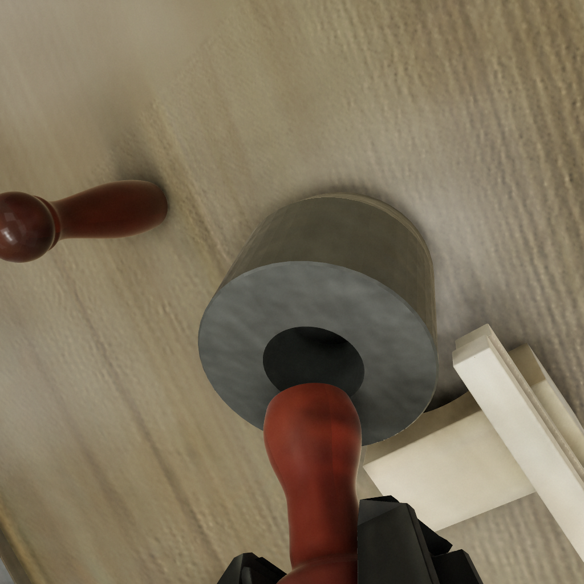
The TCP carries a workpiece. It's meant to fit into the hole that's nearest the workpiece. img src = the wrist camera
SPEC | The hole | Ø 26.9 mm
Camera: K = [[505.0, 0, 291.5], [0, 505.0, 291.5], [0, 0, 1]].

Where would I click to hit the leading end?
(308, 408)

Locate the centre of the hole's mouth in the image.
(312, 367)

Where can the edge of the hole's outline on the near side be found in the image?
(322, 328)

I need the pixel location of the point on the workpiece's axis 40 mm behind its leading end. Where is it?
(332, 571)

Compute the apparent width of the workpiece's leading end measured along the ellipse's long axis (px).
87 px

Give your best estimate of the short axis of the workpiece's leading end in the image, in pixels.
52 px

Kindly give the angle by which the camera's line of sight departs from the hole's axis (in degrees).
43°

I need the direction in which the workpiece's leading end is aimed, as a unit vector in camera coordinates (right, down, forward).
[-0.10, -0.66, 0.75]

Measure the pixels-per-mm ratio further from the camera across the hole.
2.8

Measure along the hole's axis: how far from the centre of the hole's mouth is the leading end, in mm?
5.7 mm

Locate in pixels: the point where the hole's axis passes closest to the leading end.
(308, 382)

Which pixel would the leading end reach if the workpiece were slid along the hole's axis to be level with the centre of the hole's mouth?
(312, 393)

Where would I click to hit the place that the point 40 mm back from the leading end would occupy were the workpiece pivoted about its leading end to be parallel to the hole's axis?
(273, 556)

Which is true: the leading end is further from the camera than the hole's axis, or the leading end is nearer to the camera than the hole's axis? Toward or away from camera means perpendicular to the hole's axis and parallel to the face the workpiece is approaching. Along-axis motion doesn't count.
Further

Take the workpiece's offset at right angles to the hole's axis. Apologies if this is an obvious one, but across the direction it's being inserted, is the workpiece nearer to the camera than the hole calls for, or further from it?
further

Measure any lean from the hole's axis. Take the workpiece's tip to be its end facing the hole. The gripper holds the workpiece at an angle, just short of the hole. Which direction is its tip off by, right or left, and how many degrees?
Left, 18 degrees

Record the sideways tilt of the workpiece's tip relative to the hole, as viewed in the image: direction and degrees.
Left, 18°

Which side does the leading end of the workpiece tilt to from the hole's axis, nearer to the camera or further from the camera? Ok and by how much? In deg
Nearer, 5°

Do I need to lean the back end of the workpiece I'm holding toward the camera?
Yes.
